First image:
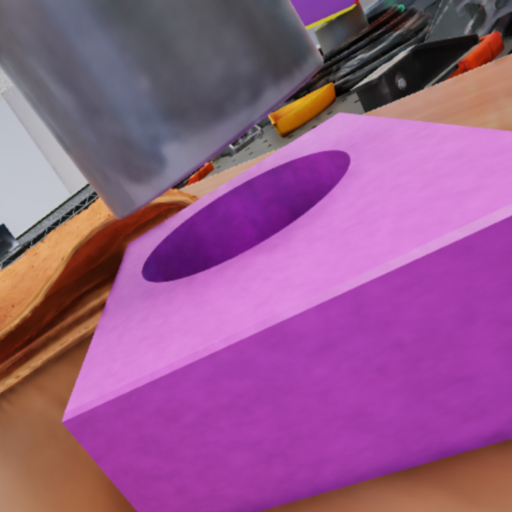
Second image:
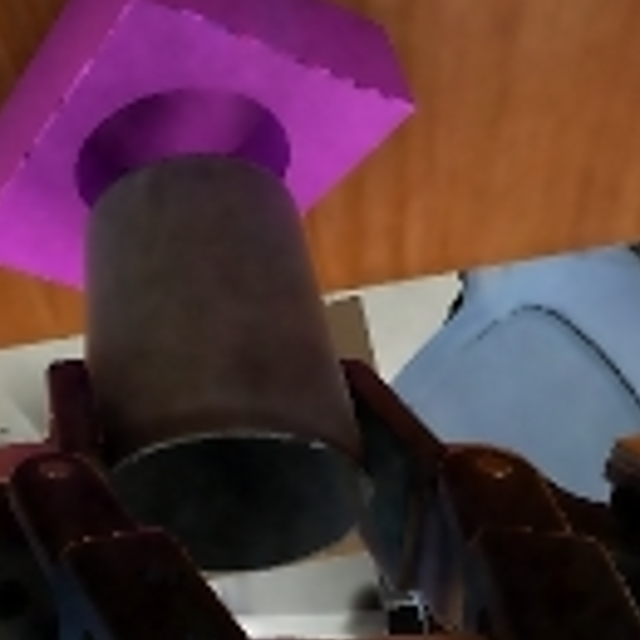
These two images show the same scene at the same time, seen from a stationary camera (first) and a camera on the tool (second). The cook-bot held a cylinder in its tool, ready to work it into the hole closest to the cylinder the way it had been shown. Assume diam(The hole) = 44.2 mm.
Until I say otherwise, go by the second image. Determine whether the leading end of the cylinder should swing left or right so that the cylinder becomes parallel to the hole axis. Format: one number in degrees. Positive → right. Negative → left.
-1
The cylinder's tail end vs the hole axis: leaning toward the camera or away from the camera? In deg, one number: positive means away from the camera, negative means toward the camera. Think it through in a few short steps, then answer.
If it were straight, the cylinder would be seen about 50° from end-on
It's seen about 45° from end-on
Its tail end leans 50 - 45 = 5° toward the camera, so its leading end points away from the camera
Answer: -5
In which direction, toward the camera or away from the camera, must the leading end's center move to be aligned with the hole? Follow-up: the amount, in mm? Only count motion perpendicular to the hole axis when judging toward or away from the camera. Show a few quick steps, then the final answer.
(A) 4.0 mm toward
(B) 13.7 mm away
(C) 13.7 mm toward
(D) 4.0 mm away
The second image: leading end at [190, 233], hole at [181, 169]
The first image: leading end at [209, 149], hole at [233, 215]
Let g be the gap along the axis, d the offset away from the second image's camera, and s the offset to the right in the second image
s ≈ -0.2 mm
In the second image it looks 13.1 mm out along the axis: 0.72 g + 0.69 d = 13.1
In the first image it looks 12.9 mm out along the axis: 0.96 g - 0.21 d + 0.16 s = 12.9
Solving: g = 14.3 mm, d = 4.0 mm
Answer: A
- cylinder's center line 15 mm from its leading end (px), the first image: [162, 79]
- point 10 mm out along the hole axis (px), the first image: [208, 173]
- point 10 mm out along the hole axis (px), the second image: [186, 204]
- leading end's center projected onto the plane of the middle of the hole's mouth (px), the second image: [182, 182]
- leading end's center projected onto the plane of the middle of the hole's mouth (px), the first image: [246, 213]
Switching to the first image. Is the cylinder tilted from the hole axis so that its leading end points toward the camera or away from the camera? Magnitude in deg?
4 deg toward
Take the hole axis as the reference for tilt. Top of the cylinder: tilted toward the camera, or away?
Away
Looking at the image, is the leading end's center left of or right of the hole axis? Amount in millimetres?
2.4 mm right
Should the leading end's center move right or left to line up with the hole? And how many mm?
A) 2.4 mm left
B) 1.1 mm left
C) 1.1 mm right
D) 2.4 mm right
A
